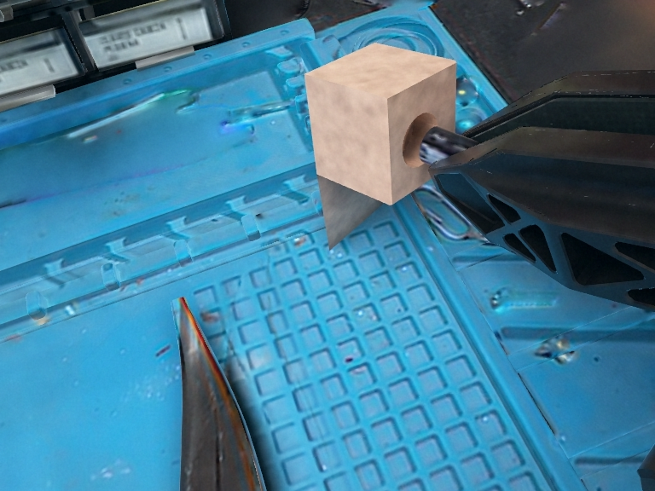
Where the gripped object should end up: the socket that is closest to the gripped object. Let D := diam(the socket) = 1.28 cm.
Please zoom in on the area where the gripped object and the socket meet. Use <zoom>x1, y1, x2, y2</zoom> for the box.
<zoom>380, 100, 480, 200</zoom>
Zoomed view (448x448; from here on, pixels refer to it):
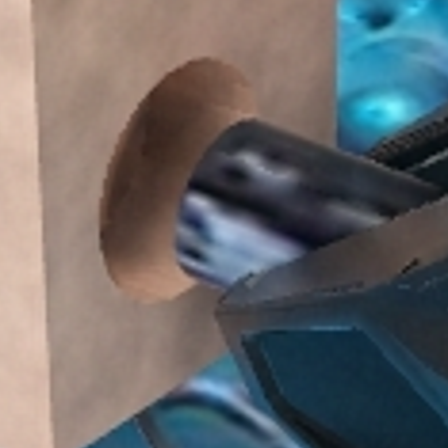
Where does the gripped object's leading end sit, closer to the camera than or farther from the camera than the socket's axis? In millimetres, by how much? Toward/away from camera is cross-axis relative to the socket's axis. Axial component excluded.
closer, 0.1 mm
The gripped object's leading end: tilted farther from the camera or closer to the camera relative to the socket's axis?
closer
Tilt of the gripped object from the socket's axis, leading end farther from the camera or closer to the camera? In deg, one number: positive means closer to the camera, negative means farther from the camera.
4
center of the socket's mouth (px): [181, 182]
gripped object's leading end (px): [227, 200]
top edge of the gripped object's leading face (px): [260, 118]
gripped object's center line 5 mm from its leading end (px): [309, 233]
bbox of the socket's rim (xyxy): [99, 57, 259, 303]
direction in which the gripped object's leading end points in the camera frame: [-0.72, -0.42, 0.55]
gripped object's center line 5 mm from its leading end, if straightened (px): [308, 226]
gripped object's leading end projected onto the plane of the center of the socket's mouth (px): [179, 184]
